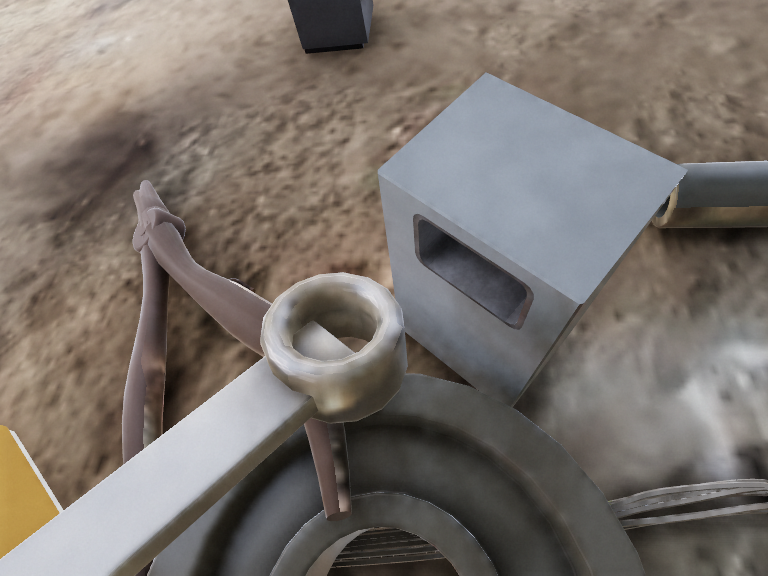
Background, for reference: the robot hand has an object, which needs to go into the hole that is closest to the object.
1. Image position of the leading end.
(384, 306)
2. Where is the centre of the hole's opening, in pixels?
(467, 273)
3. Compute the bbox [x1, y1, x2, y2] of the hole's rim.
[417, 214, 530, 328]
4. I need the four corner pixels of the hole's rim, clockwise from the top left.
(417, 214), (530, 289), (514, 328), (419, 260)
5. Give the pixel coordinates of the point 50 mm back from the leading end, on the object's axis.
(181, 479)
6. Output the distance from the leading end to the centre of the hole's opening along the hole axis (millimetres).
20 mm
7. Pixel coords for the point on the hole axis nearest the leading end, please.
(411, 334)
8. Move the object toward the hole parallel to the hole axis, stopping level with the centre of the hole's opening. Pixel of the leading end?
(442, 245)
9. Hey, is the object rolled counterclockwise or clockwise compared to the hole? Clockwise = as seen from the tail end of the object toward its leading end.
Counterclockwise
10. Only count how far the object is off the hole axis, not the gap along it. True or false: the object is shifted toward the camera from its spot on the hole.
True
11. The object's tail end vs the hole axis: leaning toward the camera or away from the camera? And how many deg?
Toward, 12°
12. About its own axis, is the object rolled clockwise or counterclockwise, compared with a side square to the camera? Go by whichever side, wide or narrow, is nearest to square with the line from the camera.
Counterclockwise
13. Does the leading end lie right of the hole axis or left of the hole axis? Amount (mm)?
Left, 9 mm
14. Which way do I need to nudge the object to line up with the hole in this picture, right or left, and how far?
Right, 9 mm
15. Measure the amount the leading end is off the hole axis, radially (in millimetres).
9 mm
